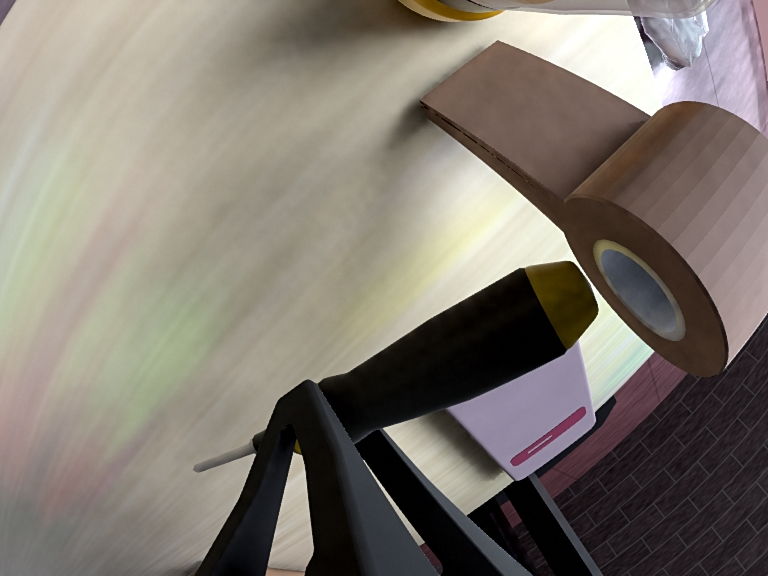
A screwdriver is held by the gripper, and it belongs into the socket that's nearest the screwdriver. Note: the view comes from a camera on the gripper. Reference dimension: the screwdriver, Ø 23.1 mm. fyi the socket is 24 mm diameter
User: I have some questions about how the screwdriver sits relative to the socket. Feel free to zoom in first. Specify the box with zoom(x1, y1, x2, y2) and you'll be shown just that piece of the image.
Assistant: zoom(300, 156, 720, 576)
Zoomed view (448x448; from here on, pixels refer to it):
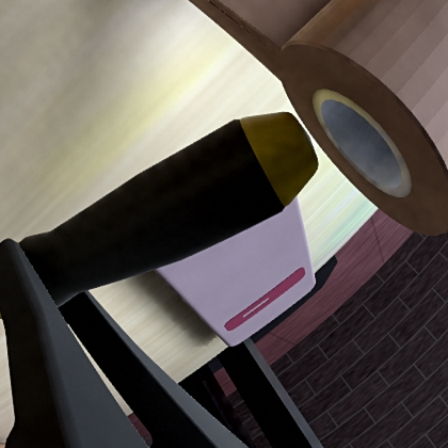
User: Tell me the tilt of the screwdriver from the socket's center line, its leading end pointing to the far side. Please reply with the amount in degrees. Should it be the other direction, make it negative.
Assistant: -12
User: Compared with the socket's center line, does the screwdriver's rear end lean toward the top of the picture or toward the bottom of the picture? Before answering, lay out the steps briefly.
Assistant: Leading end at (309, 136)
50 mm back along its center line: (123, 233)
If it were straight, that would be at (136, 284)
The difference has a component of 52.1 px toward the top of the picture
At about 4.2 px/mm, that's 52.1 / 4.2 = 12.4 mm
Its rear end leans asin(12.4 / 50) = 14° that way, so its leading end points toward the bottom of the picture
Answer: Up
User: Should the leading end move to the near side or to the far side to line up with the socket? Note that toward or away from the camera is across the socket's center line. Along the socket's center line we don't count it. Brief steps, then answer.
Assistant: Leading end at (309, 136), socket at (360, 144)
Gap along the axis ≈ 5.9 mm
Pushed straight in, it lands at (327, 118)
Its miss has a component of 6.9 px to the far side
Scale that way ≈ 1.52 px/mm
Offset = 6.9 / 1.52 = 4.5 mm
Answer: Near side
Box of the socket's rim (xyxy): [320, 99, 401, 188]
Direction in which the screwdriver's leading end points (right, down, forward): [0.79, -0.48, -0.39]
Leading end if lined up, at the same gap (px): (341, 163)
